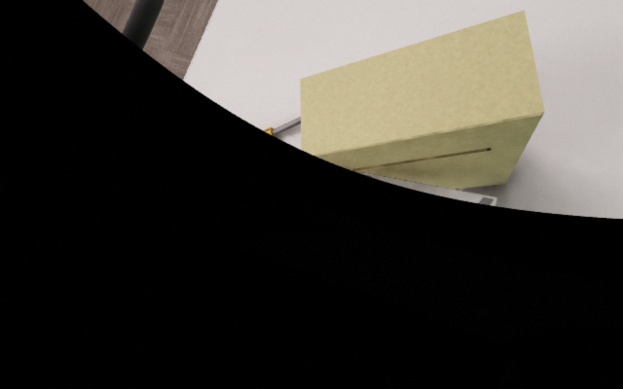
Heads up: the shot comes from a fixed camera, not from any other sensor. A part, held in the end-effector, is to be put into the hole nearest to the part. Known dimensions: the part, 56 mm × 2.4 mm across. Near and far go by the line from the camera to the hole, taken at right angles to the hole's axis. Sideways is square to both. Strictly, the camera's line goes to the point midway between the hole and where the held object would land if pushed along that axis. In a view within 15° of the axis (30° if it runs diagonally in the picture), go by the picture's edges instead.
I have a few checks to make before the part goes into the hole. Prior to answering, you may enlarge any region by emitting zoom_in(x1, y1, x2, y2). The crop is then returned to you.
zoom_in(330, 40, 590, 300)
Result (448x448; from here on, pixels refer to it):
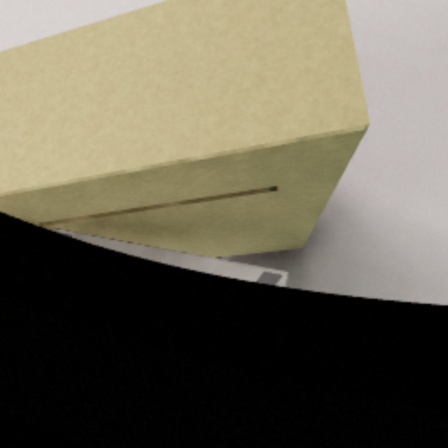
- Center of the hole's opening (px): (148, 208)
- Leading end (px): (162, 249)
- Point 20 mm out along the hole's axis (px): (156, 286)
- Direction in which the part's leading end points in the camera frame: [0.28, -0.95, 0.13]
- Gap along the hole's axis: 9.8 mm
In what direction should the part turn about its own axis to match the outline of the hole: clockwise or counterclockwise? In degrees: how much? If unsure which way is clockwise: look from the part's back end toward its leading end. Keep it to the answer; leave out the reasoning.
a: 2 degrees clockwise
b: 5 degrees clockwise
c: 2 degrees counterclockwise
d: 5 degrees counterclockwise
d
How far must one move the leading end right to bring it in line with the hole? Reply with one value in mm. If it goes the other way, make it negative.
-2.3
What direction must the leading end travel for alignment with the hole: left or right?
Left
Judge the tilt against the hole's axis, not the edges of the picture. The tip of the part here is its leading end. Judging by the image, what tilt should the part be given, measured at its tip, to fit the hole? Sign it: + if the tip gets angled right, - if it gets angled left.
-18°
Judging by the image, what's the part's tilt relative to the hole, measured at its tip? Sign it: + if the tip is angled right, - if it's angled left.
18°
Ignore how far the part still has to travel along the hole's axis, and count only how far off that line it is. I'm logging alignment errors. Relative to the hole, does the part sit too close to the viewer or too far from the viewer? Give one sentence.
It sits too far from the viewer.
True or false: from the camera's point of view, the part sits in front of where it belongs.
False
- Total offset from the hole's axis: 4.9 mm
